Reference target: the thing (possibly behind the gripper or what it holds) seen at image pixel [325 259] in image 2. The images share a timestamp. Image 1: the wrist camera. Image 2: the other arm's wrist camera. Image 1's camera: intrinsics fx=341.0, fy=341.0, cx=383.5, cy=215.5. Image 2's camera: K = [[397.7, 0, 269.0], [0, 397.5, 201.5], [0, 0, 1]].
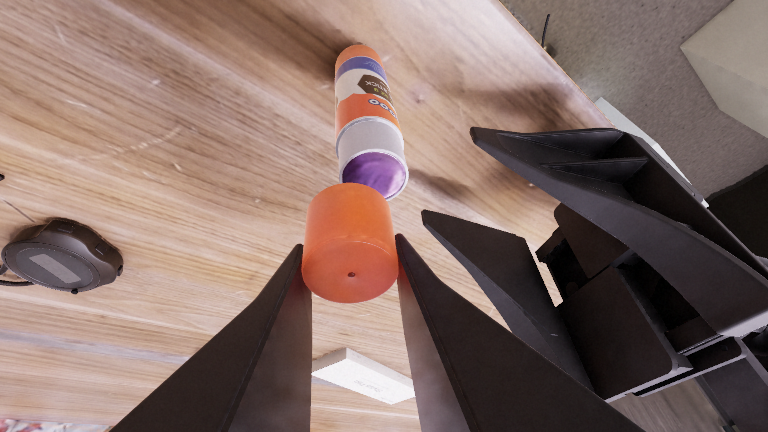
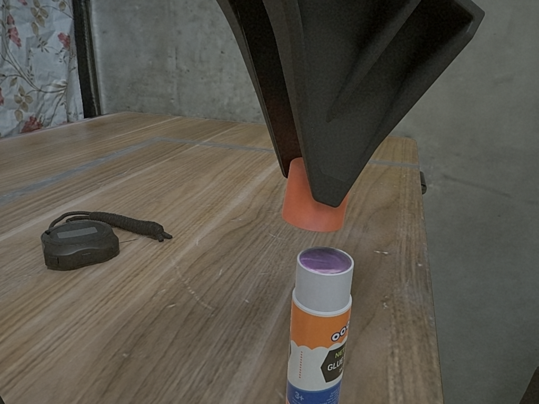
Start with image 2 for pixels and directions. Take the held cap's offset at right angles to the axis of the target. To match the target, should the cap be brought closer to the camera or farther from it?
Closer
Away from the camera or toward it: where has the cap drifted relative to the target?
Away from it
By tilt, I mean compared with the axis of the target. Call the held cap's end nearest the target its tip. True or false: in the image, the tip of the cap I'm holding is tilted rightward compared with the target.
False
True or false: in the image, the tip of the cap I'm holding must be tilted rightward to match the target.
True
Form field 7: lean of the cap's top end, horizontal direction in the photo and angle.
Right, 6°
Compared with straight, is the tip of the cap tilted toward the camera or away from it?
The tip is tilted 3° toward the camera.
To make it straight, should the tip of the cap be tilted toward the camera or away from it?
The tip should be tilted 3° away from the camera.
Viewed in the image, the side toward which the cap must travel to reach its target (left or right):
Right
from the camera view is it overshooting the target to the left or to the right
to the left
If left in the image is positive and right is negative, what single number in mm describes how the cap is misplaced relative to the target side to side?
+7.2 mm
